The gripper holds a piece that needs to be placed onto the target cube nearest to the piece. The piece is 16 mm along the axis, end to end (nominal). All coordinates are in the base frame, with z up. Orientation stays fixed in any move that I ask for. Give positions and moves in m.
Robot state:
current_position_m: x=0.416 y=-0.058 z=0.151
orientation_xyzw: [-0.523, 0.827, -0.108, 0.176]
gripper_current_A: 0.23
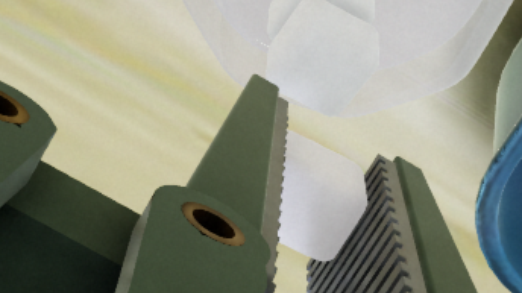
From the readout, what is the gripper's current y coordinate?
-0.058

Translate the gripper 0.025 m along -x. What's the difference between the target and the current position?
x=-0.025 y=0.000 z=0.000

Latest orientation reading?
[-0.523, 0.827, -0.108, 0.176]

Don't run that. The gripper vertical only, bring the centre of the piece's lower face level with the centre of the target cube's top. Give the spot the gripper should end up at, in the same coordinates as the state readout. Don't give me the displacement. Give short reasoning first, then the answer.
Now at x=0.416 y=-0.058 z=0.151
Move by x=0.000 y=0.000 z=-0.026
x: 0.416 + 0.000 = 0.416
y: -0.058 + 0.000 = -0.058
z: 0.151 - 0.026 = 0.125
=> x=0.416 y=-0.058 z=0.125
